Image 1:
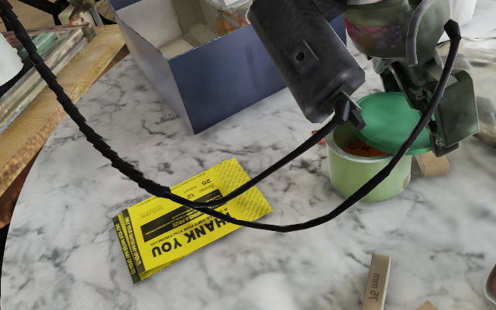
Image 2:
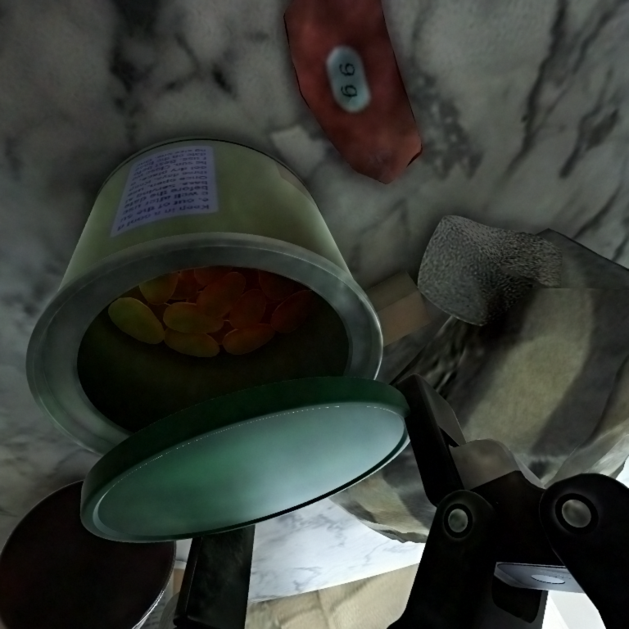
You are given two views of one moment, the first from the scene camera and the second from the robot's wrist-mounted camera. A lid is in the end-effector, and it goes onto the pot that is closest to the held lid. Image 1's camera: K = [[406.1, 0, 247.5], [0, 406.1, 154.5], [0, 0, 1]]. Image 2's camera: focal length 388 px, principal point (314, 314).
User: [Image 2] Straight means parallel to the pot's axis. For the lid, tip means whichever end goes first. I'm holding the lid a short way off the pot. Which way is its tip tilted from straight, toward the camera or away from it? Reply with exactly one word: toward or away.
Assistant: toward
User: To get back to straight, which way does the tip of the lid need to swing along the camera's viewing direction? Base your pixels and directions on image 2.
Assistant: Away from the camera
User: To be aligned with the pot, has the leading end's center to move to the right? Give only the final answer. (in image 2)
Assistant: no
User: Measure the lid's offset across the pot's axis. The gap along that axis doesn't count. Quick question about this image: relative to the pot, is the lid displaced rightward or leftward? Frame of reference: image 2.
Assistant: It's displaced rightward.
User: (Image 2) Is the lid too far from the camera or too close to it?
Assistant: Too far from the camera, by 25 mm.
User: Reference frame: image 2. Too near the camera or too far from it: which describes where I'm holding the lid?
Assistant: Too far from it.
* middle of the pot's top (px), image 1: (368, 130)
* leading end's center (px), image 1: (396, 123)
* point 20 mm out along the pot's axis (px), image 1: (368, 114)
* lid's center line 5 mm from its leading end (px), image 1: (397, 119)
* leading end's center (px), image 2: (262, 462)
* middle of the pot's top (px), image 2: (226, 385)
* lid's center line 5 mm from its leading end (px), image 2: (266, 479)
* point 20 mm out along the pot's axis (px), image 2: (232, 456)
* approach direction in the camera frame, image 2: [-0.23, -0.65, 0.73]
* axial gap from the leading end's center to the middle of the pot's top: 9 mm
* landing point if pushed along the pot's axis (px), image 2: (258, 433)
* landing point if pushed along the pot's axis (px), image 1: (395, 131)
